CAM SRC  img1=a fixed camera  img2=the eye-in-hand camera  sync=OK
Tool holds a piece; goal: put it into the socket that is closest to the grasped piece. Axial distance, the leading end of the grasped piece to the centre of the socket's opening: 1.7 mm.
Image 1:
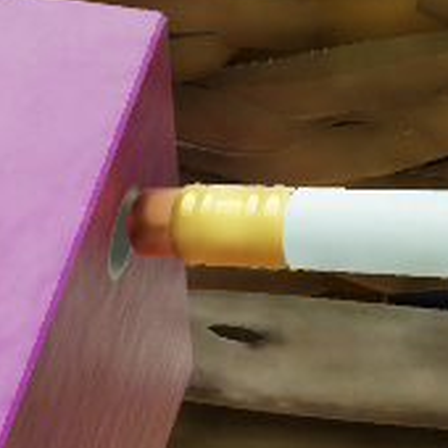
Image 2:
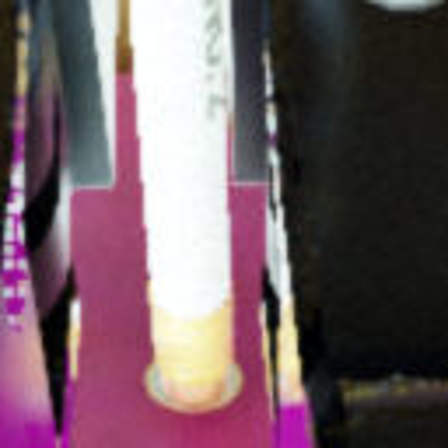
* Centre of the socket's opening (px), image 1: (124, 233)
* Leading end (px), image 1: (137, 222)
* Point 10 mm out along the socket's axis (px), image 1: (221, 253)
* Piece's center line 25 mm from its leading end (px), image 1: (396, 232)
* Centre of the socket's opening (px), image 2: (193, 378)
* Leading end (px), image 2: (195, 385)
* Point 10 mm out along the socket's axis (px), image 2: (191, 298)
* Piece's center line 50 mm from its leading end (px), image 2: (177, 20)
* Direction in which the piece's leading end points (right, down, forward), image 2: [0.05, 0.76, 0.65]
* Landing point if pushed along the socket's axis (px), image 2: (196, 398)
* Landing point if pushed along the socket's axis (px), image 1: (121, 219)
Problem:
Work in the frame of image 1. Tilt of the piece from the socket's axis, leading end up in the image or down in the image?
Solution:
Down
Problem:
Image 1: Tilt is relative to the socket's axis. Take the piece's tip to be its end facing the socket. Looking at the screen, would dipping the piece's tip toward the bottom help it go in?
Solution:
No
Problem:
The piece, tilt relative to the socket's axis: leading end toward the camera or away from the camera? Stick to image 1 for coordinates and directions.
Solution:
Away
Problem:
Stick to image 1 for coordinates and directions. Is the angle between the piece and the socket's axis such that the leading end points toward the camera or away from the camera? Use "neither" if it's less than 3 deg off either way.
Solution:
Away
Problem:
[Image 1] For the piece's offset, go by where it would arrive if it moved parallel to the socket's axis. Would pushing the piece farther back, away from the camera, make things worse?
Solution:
No
